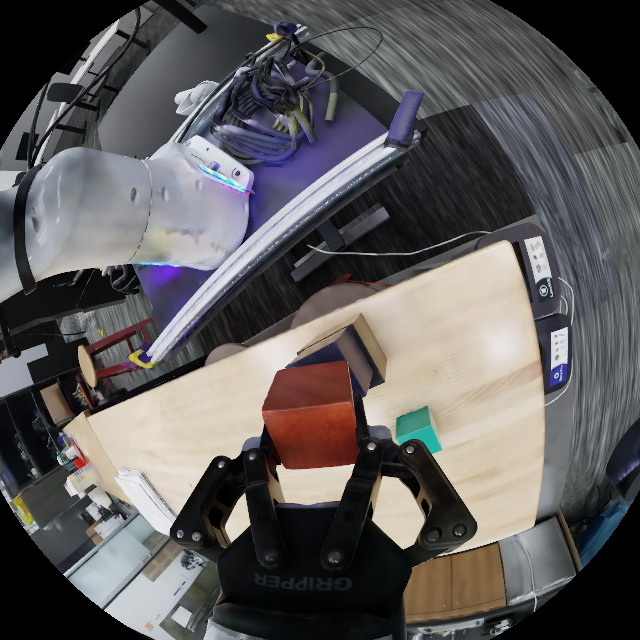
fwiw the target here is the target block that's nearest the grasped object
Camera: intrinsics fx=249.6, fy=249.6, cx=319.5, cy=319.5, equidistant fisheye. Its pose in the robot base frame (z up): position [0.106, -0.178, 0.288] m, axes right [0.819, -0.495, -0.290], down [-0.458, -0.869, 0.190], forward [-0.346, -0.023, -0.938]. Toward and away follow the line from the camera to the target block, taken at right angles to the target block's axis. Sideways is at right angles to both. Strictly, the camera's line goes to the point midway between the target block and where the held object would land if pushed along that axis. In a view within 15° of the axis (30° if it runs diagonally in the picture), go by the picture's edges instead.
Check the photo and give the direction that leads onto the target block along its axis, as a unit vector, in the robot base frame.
[0.00, 0.00, -1.00]
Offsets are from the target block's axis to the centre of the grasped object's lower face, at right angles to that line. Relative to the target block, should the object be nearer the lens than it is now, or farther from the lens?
Nearer
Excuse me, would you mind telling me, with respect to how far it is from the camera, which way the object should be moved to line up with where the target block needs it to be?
Nearer the camera
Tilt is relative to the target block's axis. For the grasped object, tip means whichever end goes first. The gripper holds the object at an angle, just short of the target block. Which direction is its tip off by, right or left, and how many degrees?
Left, 15 degrees
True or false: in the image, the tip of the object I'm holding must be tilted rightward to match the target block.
True
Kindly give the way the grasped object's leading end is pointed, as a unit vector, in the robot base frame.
[-0.16, 0.21, -0.96]
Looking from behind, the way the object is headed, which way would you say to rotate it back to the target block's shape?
Counterclockwise.
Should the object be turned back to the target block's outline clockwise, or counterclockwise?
counterclockwise
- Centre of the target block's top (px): [324, 382]
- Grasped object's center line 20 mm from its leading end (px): [316, 410]
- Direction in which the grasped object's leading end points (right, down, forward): [0.04, -0.29, 0.95]
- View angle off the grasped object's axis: 34°
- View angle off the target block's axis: 30°
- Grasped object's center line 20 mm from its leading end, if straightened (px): [309, 407]
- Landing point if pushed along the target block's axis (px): [323, 385]
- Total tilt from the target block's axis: 15°
